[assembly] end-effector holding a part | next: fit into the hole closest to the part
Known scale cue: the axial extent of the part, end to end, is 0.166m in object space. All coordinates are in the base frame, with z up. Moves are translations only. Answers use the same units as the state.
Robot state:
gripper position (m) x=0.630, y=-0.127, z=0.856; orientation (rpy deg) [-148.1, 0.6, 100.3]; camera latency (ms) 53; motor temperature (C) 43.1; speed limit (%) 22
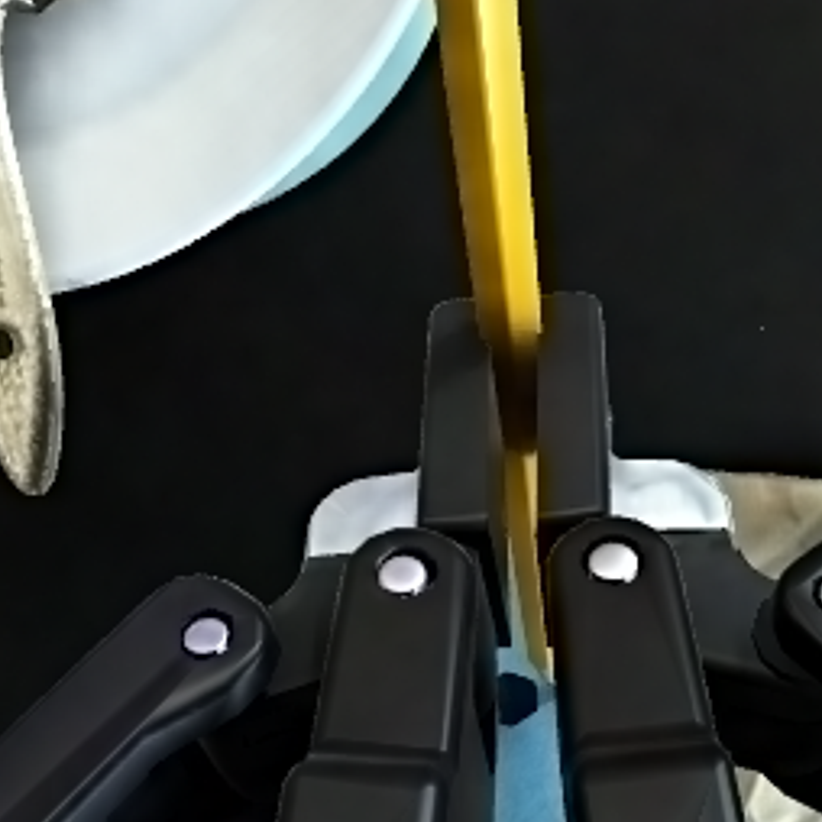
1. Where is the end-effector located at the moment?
x=0.630, y=-0.127, z=0.856
